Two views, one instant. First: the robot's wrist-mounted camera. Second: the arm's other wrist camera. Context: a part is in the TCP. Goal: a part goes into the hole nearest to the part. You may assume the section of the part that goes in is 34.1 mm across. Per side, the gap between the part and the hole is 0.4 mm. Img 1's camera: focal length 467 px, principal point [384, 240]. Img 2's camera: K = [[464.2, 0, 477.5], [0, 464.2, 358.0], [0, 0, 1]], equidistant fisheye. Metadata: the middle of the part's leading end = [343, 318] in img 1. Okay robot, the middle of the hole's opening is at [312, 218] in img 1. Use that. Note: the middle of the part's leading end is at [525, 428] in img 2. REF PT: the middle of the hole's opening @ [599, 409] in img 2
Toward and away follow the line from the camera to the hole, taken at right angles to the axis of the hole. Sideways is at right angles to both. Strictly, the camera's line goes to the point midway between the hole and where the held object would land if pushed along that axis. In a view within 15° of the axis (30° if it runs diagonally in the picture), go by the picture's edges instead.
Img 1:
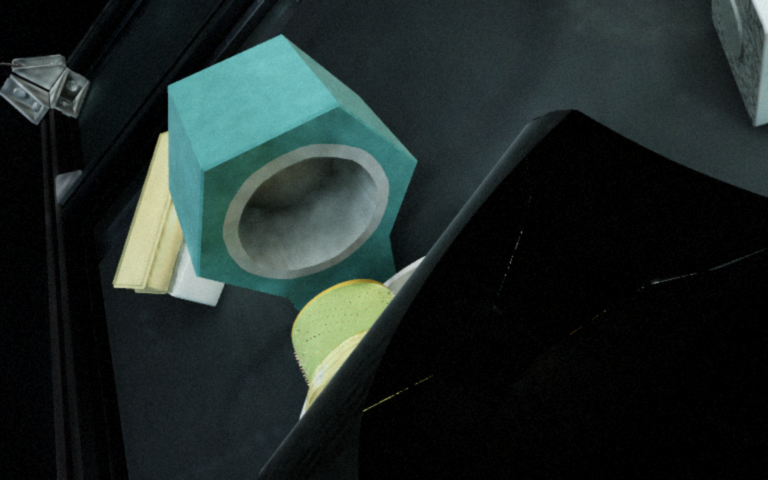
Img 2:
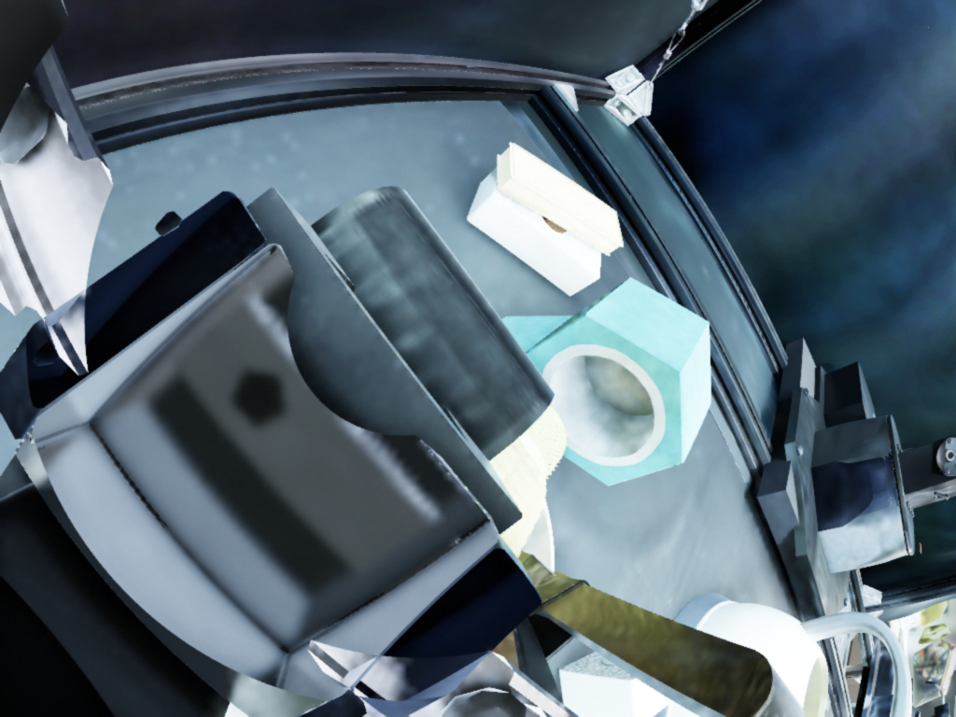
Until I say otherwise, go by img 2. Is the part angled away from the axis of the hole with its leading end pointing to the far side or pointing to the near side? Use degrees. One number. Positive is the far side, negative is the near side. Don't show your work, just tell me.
3.3
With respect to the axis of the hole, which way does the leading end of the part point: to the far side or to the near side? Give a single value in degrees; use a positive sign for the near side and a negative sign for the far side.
-3.3
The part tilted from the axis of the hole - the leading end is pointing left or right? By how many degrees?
3.6 degrees left
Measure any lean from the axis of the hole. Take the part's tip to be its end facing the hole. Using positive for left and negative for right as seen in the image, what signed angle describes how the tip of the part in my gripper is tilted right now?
3.6°
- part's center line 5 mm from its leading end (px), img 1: [351, 334]
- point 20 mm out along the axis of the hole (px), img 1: [346, 277]
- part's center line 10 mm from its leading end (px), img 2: [506, 449]
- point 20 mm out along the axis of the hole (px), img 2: [566, 446]
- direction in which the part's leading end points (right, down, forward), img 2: [0.54, -0.42, 0.73]
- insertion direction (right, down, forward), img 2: [0.61, -0.42, 0.68]
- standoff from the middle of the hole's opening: 22 mm
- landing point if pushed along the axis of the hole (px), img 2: [564, 390]
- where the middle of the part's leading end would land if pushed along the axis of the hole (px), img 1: [308, 254]
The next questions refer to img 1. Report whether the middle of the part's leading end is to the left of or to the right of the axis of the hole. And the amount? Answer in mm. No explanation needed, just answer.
5 mm left
